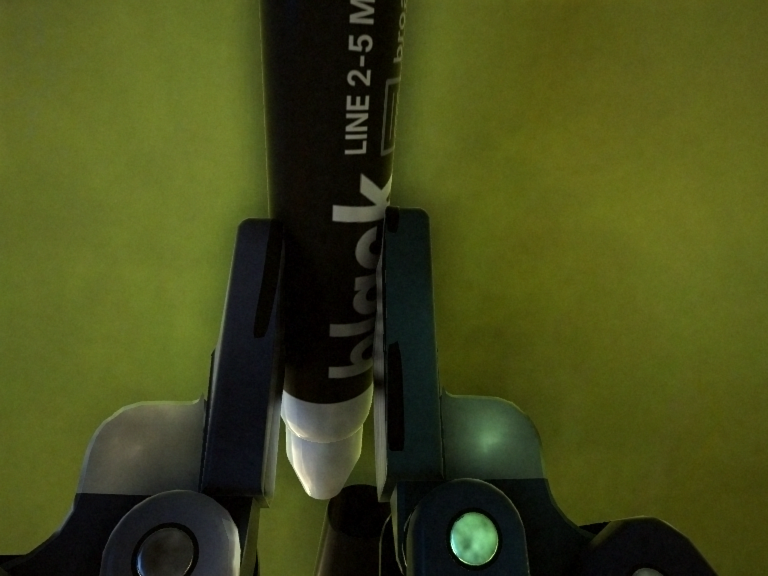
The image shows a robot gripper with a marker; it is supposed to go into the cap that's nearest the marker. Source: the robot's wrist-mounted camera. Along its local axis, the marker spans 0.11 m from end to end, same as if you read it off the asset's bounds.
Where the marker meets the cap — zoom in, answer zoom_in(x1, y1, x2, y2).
zoom_in(130, 226, 480, 576)
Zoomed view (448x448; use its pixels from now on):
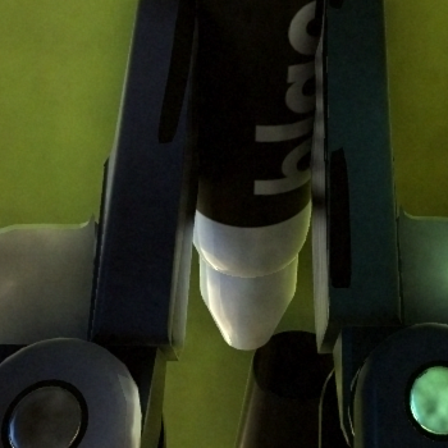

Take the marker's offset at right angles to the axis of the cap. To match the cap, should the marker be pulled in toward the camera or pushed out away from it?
Pulled in

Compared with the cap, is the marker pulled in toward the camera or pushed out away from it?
Pushed out

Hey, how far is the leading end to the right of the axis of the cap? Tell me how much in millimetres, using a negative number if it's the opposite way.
-8.8

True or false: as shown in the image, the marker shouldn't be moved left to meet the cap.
True

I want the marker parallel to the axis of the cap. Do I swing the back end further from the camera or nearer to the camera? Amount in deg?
8.0° further

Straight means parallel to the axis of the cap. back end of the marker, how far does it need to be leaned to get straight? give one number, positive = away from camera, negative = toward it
+8.0°

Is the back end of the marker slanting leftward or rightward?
It slants leftward.

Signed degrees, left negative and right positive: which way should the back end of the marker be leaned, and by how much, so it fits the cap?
+2.2°

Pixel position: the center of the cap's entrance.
x=299, y=364

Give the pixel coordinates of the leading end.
x=247, y=329

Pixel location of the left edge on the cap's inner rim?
x=253, y=360

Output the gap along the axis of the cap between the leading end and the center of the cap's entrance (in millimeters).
5.1

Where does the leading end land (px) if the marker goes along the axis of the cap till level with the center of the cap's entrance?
x=245, y=354

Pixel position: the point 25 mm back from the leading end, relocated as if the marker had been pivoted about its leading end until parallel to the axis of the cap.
x=259, y=191
